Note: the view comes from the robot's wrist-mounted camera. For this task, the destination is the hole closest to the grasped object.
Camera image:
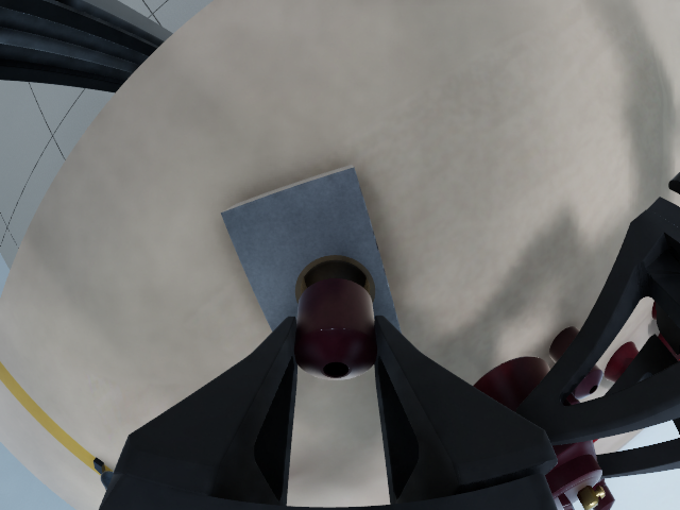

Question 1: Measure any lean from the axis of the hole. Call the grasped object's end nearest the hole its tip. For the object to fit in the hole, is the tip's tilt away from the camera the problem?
No
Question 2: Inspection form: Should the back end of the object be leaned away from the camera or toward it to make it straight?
The back end should be leaned 13° toward the camera.
